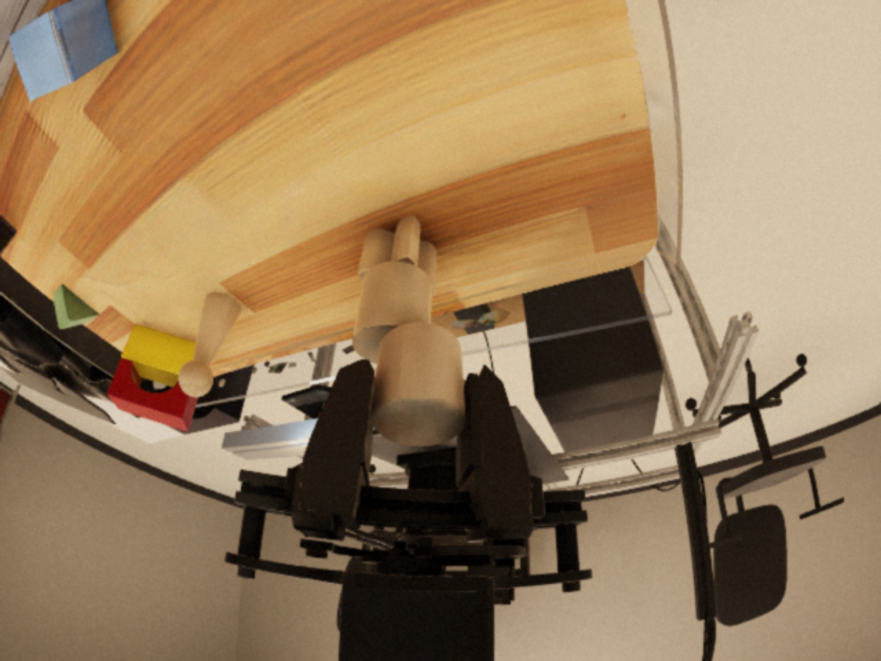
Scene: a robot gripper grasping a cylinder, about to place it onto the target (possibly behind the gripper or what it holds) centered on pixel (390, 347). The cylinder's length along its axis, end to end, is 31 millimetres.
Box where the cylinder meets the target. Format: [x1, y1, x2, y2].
[270, 270, 540, 540]
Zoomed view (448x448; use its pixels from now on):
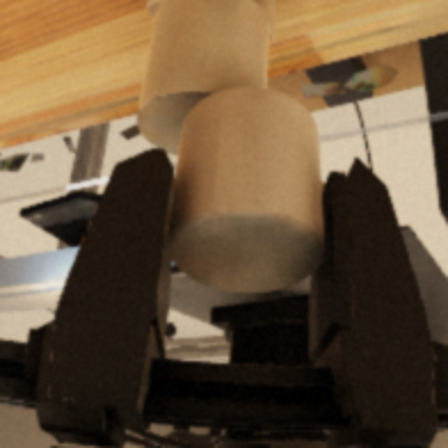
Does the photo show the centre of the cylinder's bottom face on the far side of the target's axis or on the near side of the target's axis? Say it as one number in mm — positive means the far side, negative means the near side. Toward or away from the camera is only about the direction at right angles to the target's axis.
-5.3
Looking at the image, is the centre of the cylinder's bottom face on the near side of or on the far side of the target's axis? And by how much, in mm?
near side, 5.3 mm
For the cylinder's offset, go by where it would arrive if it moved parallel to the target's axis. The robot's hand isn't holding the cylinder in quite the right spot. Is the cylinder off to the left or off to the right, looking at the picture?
It's off to the right.
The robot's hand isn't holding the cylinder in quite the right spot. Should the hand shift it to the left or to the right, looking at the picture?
It should shift it to the left.
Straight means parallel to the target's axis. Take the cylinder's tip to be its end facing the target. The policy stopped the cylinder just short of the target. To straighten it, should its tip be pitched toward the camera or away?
Its tip should be pitched toward the camera.
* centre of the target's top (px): (200, 128)
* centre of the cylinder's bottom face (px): (250, 134)
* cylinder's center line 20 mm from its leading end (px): (247, 210)
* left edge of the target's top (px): (136, 123)
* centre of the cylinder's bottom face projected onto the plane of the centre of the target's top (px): (251, 119)
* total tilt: 11°
